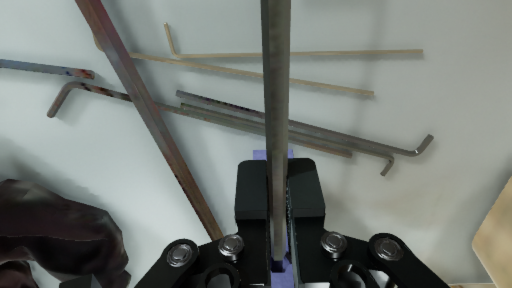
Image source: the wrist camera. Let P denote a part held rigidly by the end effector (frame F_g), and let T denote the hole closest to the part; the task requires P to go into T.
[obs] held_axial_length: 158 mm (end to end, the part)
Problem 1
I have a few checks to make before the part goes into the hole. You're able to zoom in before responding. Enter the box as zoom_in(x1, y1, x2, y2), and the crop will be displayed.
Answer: zoom_in(220, 188, 320, 288)
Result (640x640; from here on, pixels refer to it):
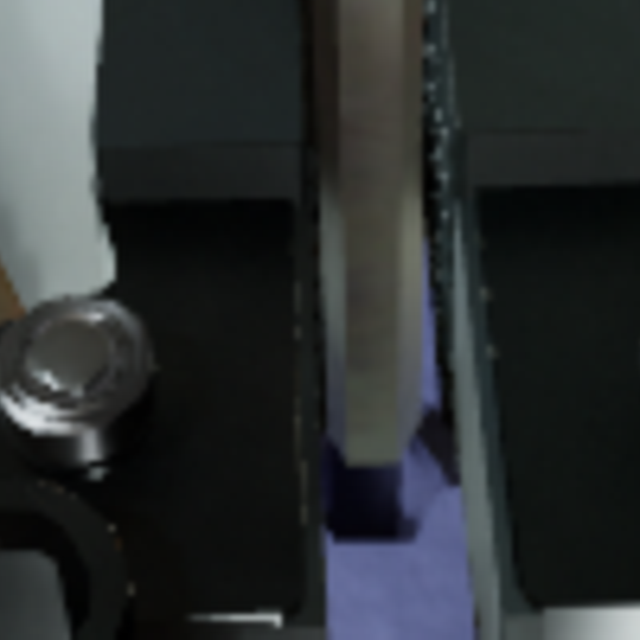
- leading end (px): (370, 428)
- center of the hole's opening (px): (370, 478)
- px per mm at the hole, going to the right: 18.6
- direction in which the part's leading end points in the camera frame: [0.05, 0.77, 0.63]
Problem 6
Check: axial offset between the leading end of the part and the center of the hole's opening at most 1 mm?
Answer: no
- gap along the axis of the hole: 0.0043 m
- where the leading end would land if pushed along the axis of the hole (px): (369, 477)
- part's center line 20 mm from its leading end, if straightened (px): (378, 170)
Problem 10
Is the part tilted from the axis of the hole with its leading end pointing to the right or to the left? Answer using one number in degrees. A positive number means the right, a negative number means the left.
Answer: 1
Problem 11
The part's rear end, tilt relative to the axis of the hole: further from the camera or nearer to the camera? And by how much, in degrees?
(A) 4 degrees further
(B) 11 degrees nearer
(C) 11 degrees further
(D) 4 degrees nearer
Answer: D
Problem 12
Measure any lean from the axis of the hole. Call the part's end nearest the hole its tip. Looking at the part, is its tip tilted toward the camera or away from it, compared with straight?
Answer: away
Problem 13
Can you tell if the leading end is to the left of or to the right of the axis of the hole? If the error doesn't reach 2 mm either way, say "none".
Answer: none
